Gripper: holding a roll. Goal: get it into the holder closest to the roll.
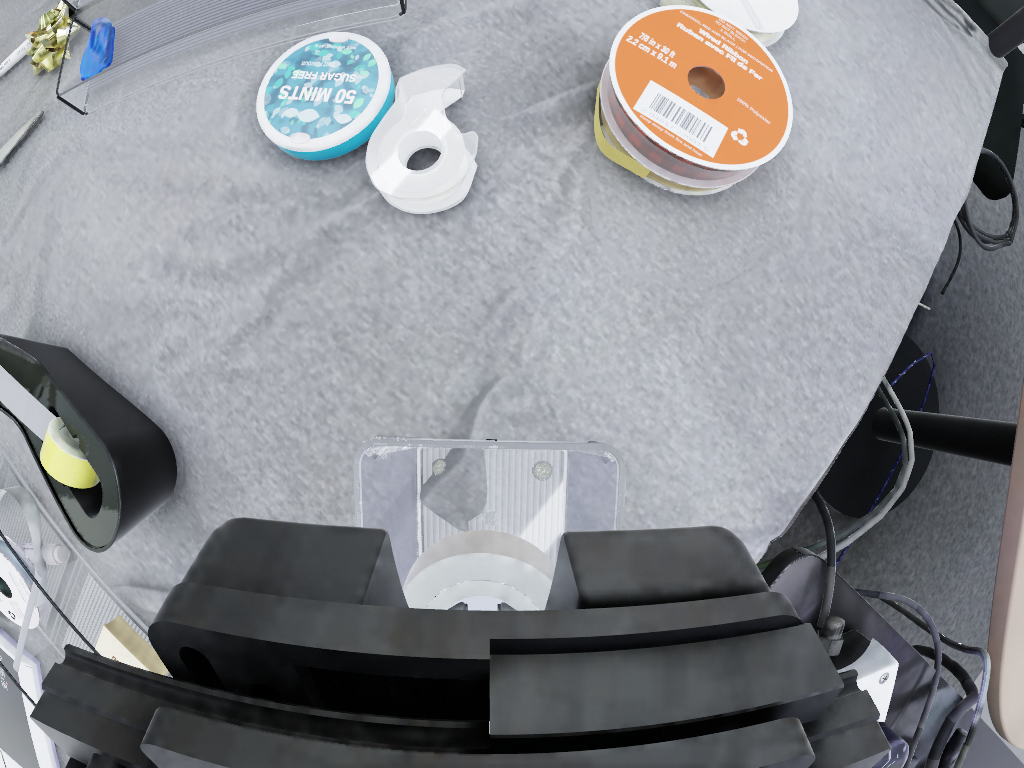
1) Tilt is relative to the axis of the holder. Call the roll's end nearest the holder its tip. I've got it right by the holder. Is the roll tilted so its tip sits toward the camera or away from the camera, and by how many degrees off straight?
Tip toward the camera, 4.0°
